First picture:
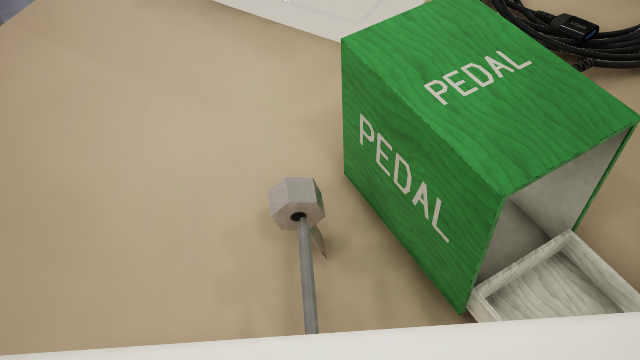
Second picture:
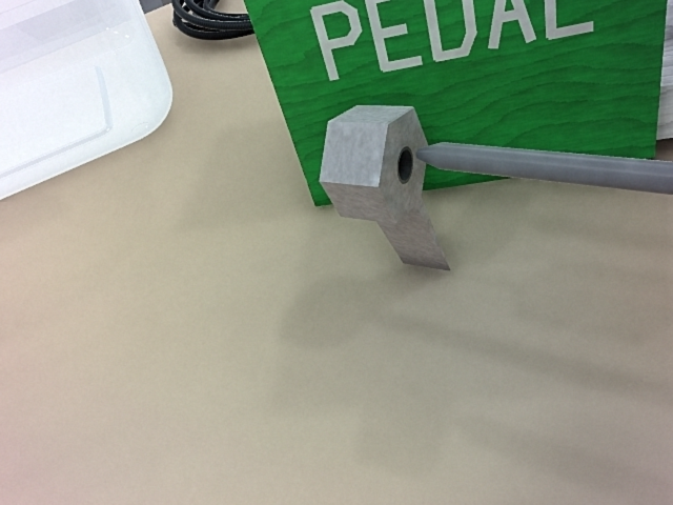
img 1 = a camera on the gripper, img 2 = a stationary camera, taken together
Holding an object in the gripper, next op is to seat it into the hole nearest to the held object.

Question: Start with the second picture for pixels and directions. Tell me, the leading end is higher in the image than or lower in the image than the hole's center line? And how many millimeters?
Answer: 2.9 mm higher
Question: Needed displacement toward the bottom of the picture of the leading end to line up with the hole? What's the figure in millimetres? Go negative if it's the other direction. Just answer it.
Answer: 2.9
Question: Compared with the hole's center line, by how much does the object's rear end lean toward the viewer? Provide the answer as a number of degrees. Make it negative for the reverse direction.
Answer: 3
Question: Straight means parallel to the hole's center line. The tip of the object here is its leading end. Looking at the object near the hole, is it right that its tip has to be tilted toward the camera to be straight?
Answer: Yes
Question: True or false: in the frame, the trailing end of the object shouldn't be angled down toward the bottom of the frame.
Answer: True
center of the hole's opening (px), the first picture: (298, 216)
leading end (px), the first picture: (302, 218)
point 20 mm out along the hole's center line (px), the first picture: (303, 251)
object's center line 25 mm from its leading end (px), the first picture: (306, 263)
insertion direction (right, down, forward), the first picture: [-0.14, -0.77, 0.62]
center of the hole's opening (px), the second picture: (405, 165)
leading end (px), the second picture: (417, 153)
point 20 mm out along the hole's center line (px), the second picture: (490, 171)
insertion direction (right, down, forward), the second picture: [-0.85, -0.14, 0.51]
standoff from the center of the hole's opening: 2.6 mm
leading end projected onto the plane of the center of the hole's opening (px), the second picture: (406, 152)
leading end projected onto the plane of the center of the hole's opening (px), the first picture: (302, 213)
